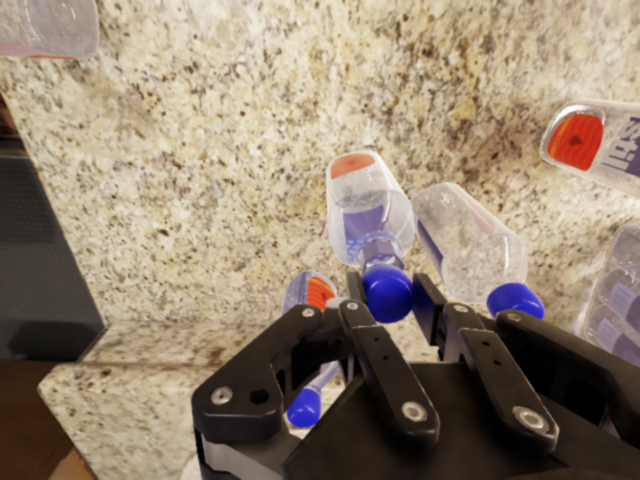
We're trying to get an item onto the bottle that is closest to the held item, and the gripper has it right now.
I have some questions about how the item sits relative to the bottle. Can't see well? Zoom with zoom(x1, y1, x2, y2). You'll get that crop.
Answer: zoom(320, 210, 440, 330)
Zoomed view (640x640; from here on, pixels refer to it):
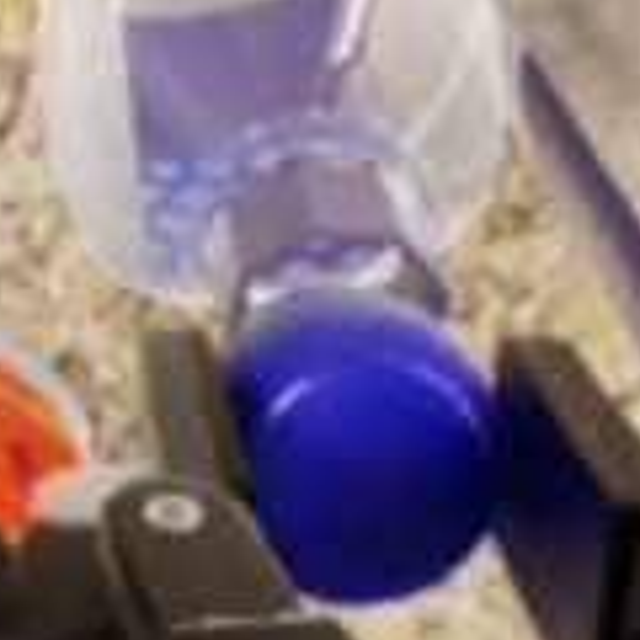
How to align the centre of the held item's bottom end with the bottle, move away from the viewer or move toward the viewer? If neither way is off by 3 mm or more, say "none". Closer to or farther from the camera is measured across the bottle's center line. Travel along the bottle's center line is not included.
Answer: Toward
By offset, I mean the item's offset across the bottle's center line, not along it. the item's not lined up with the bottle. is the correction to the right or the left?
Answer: to the right
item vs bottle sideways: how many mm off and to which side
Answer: 4 mm, left
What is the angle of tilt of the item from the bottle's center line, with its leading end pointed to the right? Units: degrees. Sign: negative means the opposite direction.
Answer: -5.0
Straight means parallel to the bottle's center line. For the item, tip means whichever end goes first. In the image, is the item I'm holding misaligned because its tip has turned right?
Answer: No
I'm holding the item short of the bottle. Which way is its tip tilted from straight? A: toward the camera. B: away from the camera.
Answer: B
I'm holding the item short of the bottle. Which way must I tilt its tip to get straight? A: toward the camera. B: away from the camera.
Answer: A
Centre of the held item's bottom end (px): (330, 415)
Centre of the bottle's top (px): (337, 322)
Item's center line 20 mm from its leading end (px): (365, 480)
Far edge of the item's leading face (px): (370, 540)
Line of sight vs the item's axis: 21.1 degrees
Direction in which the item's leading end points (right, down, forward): [0.03, -0.17, 0.99]
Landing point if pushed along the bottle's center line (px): (315, 359)
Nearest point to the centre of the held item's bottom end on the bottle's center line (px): (353, 377)
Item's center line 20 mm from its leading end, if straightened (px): (364, 541)
